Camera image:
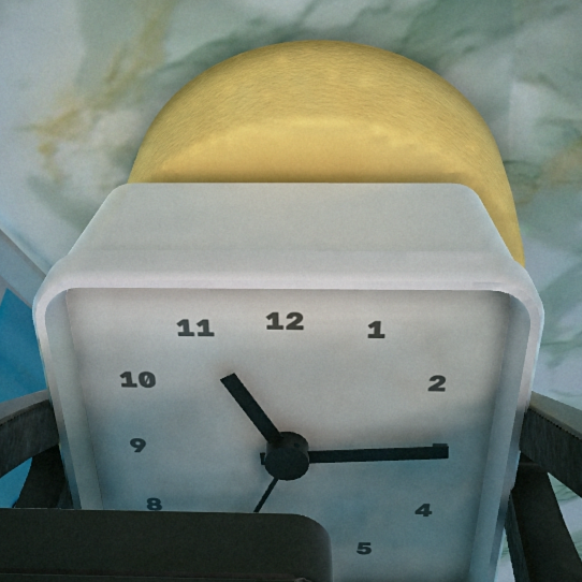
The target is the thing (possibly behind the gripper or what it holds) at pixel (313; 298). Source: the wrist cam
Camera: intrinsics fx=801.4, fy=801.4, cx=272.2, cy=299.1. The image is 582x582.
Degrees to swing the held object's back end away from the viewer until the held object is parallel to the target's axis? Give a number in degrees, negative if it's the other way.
14

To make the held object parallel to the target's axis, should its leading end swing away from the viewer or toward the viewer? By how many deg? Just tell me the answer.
toward, 14°

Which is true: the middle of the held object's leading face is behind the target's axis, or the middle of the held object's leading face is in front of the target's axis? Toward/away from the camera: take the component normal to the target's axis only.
in front

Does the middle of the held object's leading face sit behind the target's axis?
no

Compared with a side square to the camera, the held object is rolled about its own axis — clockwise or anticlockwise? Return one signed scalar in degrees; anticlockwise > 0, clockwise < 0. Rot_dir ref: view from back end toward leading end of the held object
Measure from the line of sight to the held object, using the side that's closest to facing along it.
3

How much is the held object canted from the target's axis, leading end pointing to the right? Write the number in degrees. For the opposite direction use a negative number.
0

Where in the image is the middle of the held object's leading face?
(292, 340)

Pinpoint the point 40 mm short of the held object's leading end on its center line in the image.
(286, 463)

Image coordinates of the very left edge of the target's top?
(112, 290)

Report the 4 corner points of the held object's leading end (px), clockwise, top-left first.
(101, 180), (486, 180), (449, 471), (141, 465)

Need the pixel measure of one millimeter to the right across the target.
4.1

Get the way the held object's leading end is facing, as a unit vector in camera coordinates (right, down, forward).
[0.05, -0.52, 0.86]

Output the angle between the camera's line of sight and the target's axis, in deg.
45°

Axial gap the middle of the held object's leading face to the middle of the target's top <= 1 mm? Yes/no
no

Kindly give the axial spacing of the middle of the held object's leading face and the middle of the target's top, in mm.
19.9 mm

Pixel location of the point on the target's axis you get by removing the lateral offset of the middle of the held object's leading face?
(312, 359)

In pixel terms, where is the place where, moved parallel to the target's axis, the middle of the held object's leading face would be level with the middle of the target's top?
(295, 279)
